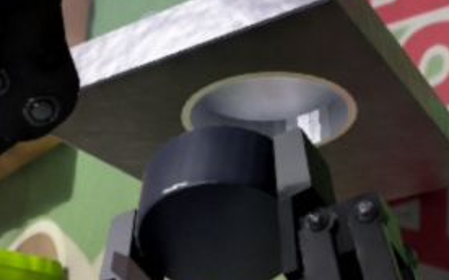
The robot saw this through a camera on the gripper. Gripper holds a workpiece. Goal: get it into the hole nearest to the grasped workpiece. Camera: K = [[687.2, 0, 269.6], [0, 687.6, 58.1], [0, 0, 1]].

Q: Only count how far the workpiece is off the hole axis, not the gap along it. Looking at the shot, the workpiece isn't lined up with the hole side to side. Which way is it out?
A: Left
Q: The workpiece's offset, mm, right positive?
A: -12.9 mm
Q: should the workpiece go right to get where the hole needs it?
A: yes
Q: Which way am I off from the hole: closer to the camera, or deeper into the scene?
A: Closer to the camera.
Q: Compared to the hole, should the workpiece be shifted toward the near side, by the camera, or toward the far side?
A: Toward the far side, 10.5 mm.
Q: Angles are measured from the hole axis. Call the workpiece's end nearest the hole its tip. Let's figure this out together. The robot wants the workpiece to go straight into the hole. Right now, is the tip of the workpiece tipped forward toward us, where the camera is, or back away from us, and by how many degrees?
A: Back away from us, 22.2 degrees.
